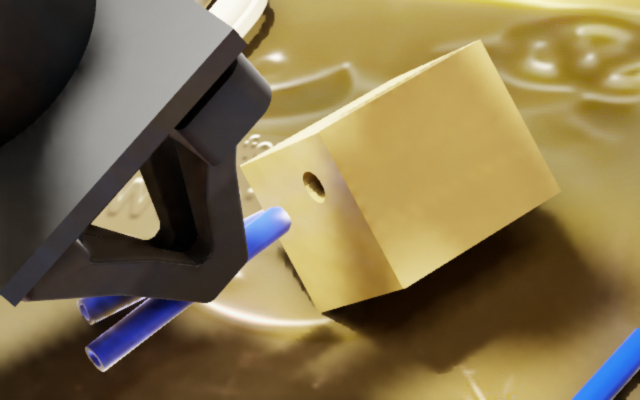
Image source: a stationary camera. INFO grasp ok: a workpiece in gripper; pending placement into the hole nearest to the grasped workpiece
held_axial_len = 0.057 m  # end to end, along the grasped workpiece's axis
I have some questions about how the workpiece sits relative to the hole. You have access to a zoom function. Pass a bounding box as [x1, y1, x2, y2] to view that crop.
[240, 160, 360, 280]
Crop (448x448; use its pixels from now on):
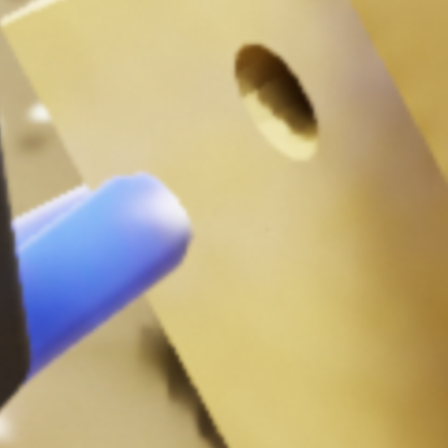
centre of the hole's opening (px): [276, 101]
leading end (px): [168, 205]
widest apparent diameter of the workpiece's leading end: 102 px
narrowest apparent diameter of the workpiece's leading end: 35 px
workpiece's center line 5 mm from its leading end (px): [108, 251]
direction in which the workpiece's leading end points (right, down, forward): [0.74, -0.57, 0.36]
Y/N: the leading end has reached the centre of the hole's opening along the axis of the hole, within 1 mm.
no
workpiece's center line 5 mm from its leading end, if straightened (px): [106, 241]
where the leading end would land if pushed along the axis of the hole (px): [282, 138]
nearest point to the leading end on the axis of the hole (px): [163, 167]
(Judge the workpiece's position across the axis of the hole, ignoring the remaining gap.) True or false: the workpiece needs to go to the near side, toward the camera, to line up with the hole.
True
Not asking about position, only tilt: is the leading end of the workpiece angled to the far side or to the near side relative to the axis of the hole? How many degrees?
near side, 7°
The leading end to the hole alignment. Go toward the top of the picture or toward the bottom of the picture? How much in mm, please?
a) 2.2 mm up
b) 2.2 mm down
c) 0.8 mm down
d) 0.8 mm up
a
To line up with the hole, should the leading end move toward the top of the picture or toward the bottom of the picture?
up
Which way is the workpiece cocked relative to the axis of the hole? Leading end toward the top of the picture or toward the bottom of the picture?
up
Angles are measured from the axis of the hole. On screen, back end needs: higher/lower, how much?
Higher, 6°
